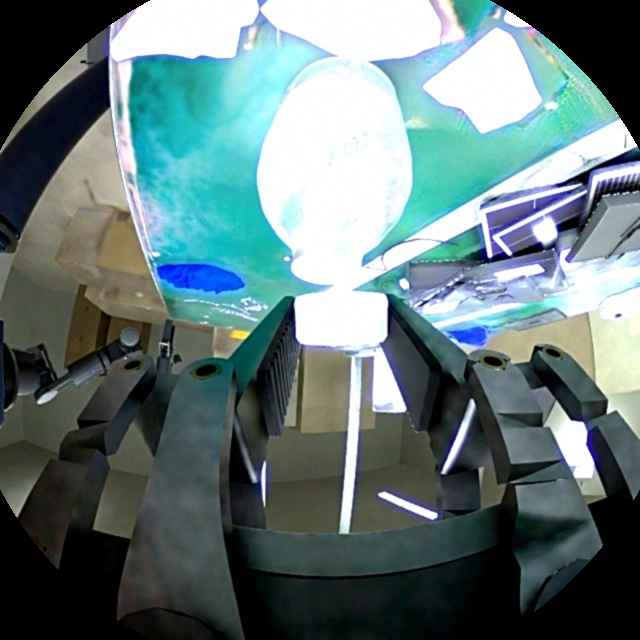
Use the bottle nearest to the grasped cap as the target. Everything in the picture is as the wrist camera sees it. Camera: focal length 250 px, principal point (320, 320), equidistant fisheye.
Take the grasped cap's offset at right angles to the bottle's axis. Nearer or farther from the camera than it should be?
nearer
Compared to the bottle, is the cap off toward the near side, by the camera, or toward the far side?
Toward the near side, 6 mm.
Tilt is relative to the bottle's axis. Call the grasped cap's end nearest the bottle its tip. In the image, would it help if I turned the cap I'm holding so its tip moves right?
Yes
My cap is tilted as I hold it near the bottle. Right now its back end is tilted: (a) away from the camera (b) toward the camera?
a
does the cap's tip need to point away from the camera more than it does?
yes
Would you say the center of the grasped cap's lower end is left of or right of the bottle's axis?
right
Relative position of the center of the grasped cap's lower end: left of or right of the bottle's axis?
right
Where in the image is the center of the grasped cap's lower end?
(340, 297)
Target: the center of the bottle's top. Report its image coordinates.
(326, 270)
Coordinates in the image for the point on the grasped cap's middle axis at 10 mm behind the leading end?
(341, 323)
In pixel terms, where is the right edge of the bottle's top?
(361, 271)
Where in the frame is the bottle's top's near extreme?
(326, 252)
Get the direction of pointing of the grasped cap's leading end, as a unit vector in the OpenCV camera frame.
[-0.02, -1.00, 0.03]
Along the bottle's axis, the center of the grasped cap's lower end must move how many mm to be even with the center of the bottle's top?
15 mm
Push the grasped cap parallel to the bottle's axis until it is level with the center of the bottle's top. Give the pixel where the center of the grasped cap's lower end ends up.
(341, 264)
